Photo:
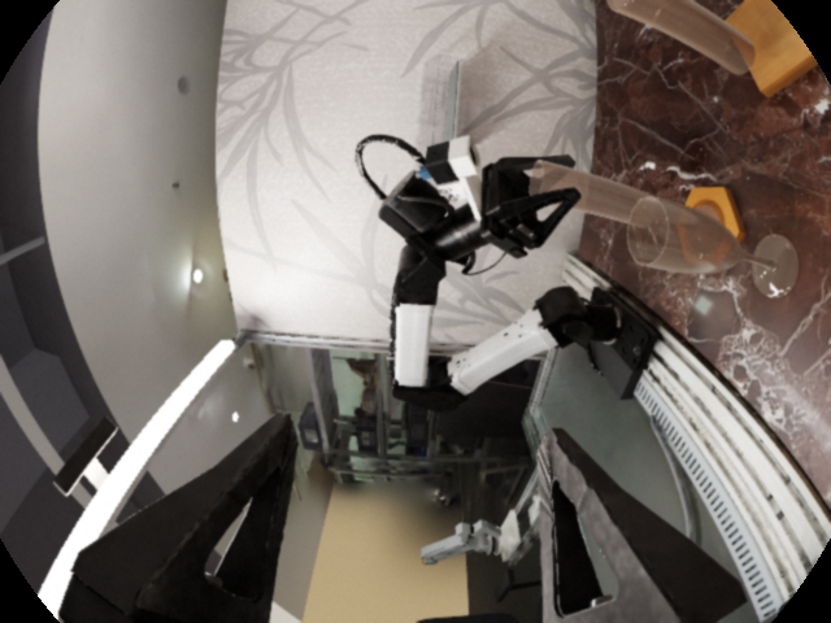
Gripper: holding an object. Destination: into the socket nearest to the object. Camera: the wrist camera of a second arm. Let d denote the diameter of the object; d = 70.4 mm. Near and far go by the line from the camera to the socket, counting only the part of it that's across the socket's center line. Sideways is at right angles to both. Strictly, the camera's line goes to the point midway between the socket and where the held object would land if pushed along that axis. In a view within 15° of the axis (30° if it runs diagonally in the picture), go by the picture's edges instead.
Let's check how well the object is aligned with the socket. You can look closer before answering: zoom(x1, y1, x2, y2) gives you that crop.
zoom(570, 120, 790, 340)
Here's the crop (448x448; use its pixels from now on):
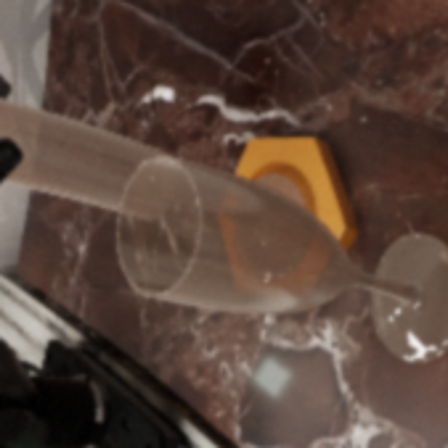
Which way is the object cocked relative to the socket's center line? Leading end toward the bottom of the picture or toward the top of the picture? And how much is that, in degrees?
Down, 4°
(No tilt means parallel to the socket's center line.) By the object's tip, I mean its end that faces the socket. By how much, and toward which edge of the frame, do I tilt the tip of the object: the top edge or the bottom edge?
4° toward the top edge
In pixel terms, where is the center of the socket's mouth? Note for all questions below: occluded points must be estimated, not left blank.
(275, 218)
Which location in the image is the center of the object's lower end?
(269, 228)
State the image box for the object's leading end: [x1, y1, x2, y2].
[234, 174, 308, 282]
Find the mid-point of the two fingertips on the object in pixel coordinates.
(7, 114)
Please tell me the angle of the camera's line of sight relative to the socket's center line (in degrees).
42°
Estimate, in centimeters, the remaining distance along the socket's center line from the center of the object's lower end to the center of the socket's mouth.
Unclear at this size: about 0.00 to 4.50 cm. A closer look would settle it.
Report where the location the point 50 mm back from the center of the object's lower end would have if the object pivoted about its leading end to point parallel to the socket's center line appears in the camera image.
(219, 213)
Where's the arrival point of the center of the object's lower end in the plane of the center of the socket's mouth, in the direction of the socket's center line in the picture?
(274, 229)
